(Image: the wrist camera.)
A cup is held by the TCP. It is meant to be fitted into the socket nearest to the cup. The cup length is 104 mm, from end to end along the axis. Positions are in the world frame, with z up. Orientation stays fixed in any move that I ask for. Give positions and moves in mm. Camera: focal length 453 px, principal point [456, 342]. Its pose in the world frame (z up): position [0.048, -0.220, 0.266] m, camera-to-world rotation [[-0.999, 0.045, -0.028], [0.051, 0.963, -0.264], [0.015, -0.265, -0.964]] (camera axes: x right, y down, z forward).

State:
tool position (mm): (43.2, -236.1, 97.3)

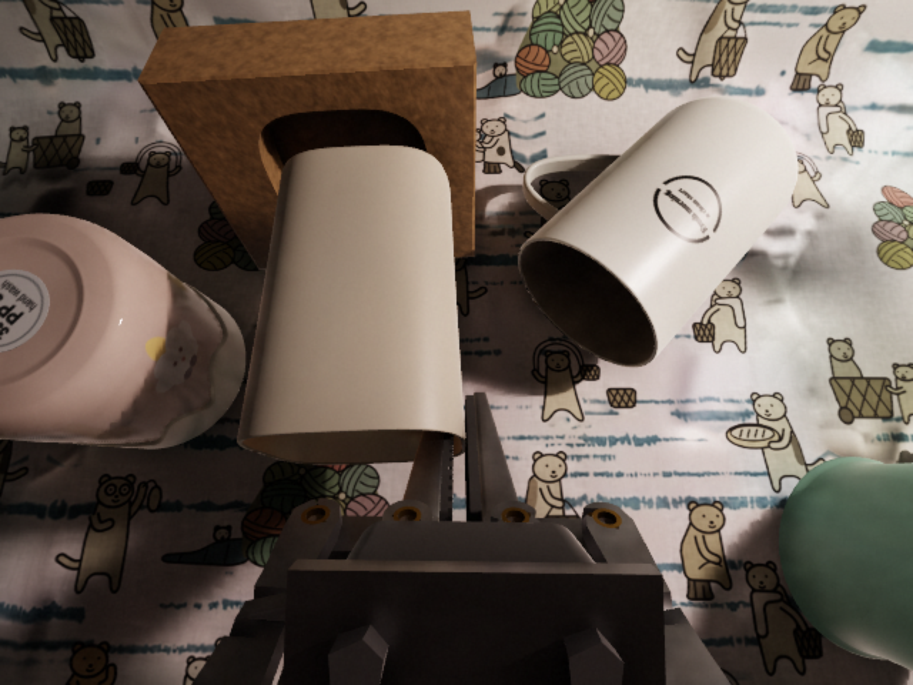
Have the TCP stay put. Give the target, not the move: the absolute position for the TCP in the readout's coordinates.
(43.2, -236.1, 97.3)
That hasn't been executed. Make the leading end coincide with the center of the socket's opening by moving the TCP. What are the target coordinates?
(52.5, -246.8, 95.5)
